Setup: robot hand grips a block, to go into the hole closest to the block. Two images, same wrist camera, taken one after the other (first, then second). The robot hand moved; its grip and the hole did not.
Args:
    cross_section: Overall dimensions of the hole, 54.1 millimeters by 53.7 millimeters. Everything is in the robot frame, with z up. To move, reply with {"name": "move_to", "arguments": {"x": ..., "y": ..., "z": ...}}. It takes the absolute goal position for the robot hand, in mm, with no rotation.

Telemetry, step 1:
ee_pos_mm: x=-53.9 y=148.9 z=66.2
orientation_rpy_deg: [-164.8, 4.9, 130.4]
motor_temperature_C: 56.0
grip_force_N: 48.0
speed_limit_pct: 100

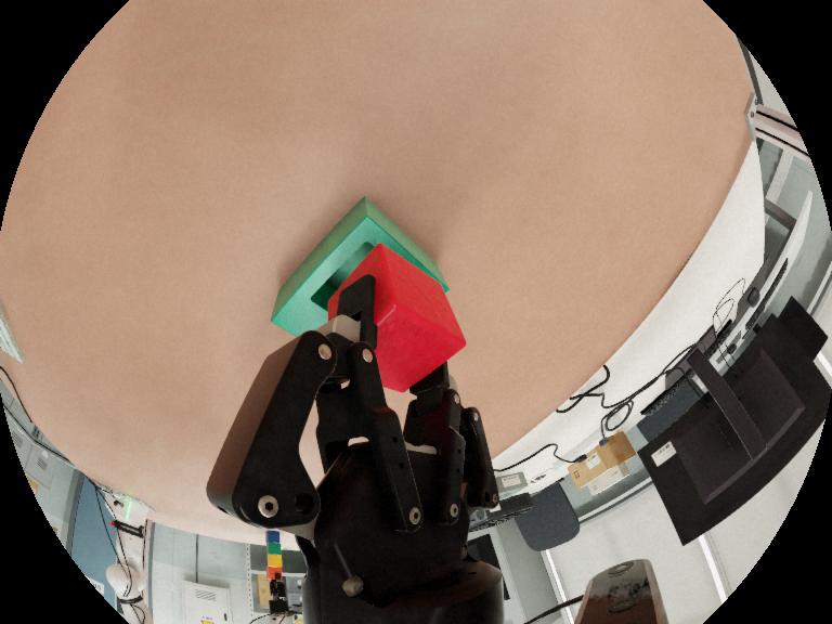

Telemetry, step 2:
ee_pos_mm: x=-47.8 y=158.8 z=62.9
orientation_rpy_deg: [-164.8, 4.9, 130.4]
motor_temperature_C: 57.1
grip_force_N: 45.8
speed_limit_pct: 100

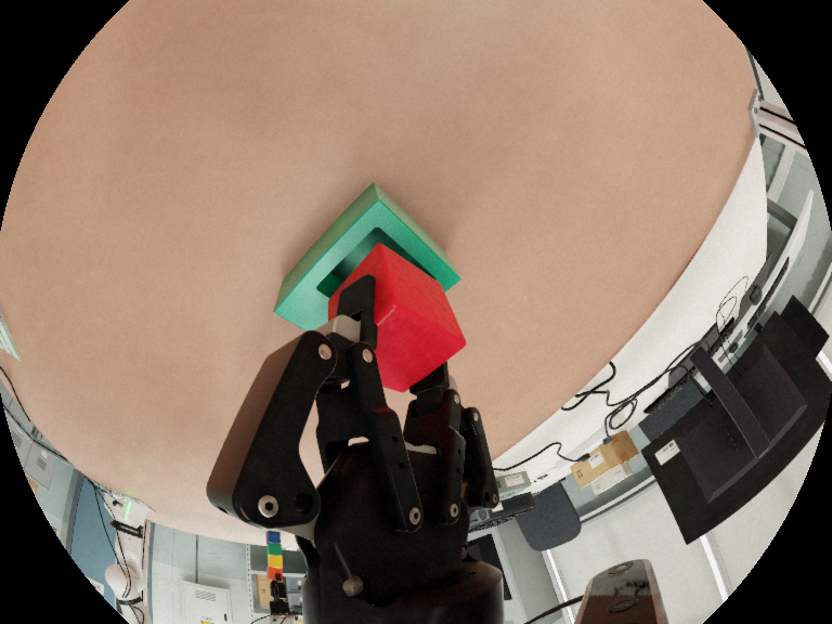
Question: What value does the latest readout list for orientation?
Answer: [-164.8, 4.9, 130.4]
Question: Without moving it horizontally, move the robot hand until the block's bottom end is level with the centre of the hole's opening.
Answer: {"name": "move_to", "arguments": {"x": -47.8, "y": 158.8, "z": 54.8}}
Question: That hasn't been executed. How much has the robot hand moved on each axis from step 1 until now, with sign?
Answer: x=6.1 y=9.9 z=-3.3
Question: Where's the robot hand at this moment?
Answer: x=-47.8 y=158.8 z=62.9
